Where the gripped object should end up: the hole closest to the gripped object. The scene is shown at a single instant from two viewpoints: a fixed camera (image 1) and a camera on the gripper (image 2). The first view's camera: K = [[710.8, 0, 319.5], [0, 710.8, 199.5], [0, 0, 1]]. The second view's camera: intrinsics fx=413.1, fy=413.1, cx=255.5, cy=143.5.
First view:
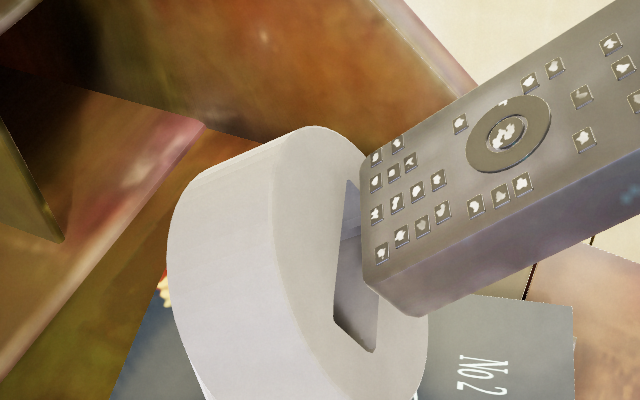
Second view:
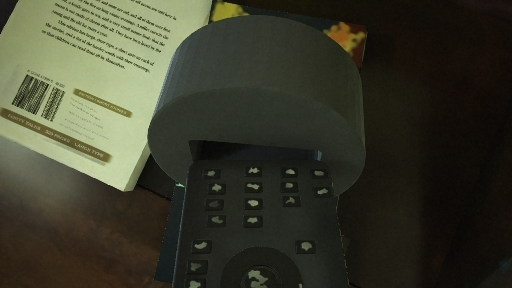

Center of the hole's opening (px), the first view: (360,263)
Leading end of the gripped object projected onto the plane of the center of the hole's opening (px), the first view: (353,247)
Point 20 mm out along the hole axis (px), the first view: (413,246)
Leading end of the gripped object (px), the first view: (380,238)
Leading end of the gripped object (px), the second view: (258,175)
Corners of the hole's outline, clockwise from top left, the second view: (187,138), (322,150), (315,180), (194,169)
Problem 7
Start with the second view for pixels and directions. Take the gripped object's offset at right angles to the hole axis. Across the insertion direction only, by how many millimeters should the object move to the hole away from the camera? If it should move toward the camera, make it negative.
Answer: +5.3 mm
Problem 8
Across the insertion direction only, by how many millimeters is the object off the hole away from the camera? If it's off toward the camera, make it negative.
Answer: -5.3 mm
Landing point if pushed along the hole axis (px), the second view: (261,155)
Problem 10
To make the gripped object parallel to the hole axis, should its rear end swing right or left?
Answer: Left
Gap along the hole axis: 10.7 mm
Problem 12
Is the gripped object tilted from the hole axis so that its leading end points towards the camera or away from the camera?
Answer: Away
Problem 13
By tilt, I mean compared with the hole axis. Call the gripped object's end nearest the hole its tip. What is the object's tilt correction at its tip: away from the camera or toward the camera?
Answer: The tip needs 8° toward the camera.
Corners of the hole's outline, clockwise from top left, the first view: (347,176), (383,218), (375,359), (331,319)
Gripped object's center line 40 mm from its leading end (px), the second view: (259,261)
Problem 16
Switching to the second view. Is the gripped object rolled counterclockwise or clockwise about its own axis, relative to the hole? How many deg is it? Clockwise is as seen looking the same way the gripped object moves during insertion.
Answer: 0°
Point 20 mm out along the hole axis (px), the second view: (249,199)
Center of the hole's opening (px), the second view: (254,160)
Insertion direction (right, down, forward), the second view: [0.11, -0.81, 0.58]
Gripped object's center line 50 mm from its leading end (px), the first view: (515,163)
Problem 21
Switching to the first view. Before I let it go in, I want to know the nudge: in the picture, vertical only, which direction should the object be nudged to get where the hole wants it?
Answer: Down
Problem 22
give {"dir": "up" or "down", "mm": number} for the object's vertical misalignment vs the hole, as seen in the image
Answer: {"dir": "up", "mm": 5.7}
